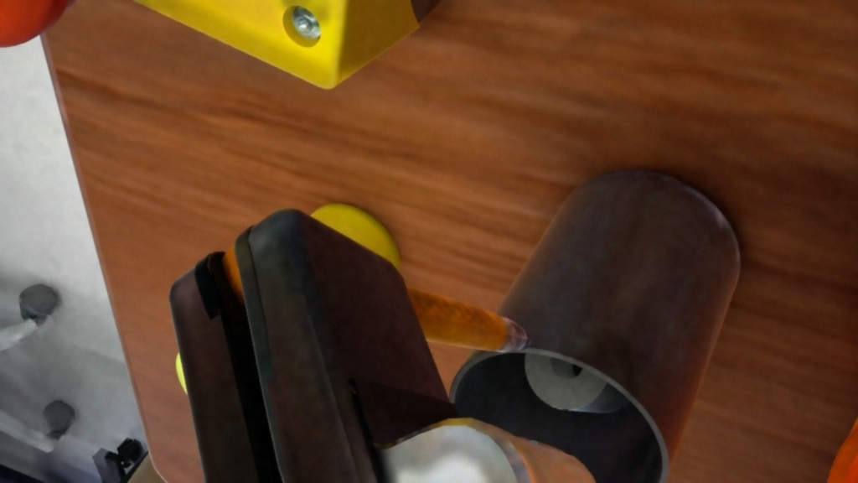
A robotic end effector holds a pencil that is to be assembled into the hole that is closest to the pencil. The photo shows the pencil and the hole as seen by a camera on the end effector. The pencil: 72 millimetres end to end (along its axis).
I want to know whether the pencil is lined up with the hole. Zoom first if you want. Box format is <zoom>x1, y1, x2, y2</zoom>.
<zoom>340, 103, 720, 483</zoom>
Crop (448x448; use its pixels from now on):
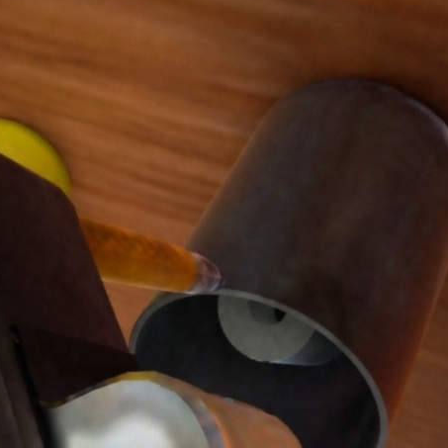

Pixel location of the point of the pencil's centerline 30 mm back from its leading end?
(115, 255)

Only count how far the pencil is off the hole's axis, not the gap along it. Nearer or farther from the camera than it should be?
nearer

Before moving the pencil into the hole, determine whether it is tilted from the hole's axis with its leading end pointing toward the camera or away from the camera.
Away

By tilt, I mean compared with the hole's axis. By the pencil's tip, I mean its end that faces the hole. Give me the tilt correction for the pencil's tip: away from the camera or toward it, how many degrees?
Toward the camera, 4°

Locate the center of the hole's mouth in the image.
(267, 304)

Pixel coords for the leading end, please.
(214, 278)

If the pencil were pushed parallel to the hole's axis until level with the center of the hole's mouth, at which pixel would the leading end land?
(303, 297)
